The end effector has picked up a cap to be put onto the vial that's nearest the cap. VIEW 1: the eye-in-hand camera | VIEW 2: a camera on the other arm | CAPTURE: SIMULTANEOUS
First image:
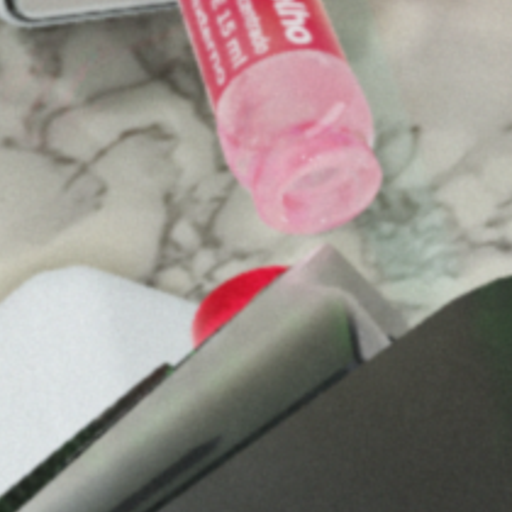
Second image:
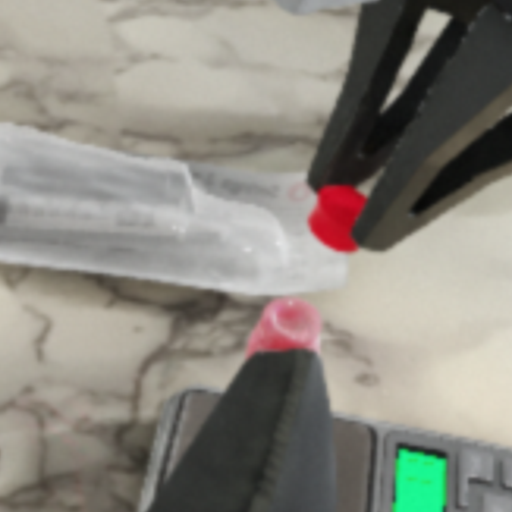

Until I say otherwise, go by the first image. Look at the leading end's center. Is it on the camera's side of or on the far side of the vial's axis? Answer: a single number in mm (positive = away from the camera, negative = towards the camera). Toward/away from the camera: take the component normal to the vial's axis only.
-9
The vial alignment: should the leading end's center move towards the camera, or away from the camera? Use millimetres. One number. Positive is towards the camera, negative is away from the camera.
-9
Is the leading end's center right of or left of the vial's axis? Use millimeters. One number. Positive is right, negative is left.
-10
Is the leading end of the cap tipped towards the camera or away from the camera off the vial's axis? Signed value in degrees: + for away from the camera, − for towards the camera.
+15
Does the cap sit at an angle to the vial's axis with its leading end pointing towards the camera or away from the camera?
Away
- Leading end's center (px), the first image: (266, 323)
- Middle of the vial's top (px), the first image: (320, 196)
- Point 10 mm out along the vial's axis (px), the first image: (345, 263)
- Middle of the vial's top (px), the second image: (292, 317)
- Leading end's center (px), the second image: (334, 231)
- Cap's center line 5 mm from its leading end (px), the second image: (343, 217)
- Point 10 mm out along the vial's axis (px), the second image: (301, 287)
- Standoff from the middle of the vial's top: 19 mm
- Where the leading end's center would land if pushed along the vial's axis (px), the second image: (317, 288)
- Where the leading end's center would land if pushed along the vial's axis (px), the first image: (222, 183)
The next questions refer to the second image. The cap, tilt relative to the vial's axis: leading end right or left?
Left
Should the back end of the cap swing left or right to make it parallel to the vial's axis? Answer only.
Left
